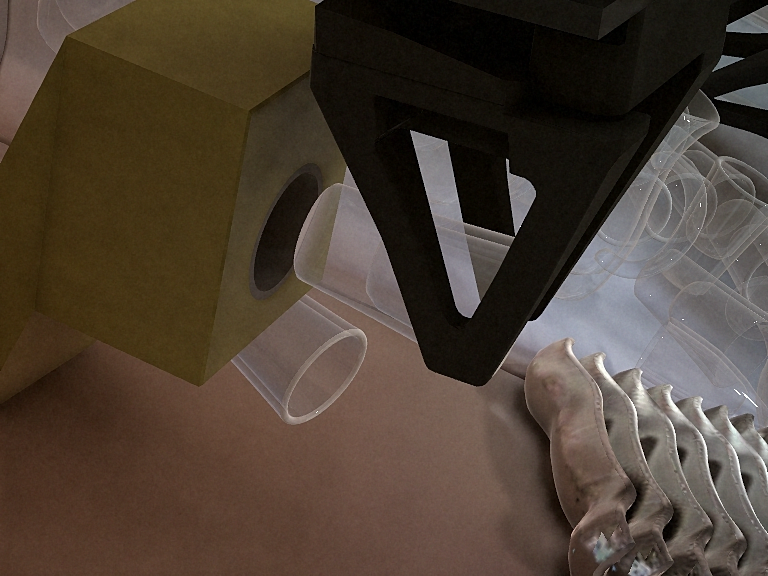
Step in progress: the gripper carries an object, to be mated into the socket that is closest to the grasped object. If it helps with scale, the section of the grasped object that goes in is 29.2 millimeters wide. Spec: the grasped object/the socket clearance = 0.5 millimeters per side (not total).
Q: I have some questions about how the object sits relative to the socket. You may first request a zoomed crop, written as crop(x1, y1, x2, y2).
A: crop(170, 30, 480, 340)
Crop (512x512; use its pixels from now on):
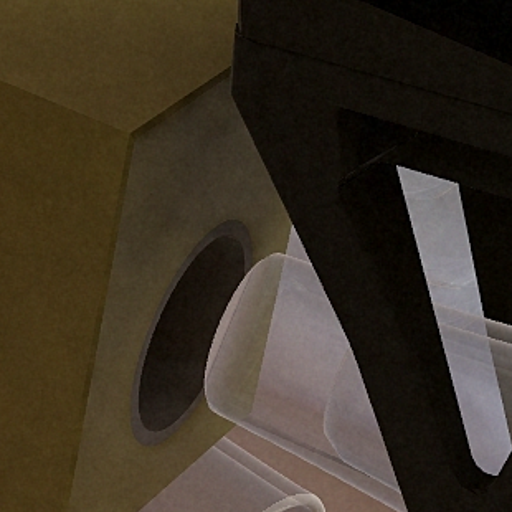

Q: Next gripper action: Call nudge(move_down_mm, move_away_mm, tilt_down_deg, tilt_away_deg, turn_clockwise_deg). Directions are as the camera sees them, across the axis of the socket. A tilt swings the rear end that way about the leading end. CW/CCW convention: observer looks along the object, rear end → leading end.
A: nudge(3.2, -0.2, 0, -1, 0)

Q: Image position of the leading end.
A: (242,330)

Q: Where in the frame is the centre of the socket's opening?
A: (192,333)

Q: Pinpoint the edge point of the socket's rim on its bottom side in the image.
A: (150,431)

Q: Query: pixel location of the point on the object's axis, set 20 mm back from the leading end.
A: (368,383)

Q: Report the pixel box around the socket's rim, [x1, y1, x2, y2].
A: [138, 234, 244, 432]

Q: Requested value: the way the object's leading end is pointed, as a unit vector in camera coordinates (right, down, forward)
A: [-0.89, -0.38, 0.25]

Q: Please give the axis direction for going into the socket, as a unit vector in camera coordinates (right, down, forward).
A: [-0.88, -0.38, 0.27]

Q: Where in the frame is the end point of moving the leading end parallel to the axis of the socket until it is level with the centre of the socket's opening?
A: (202,313)
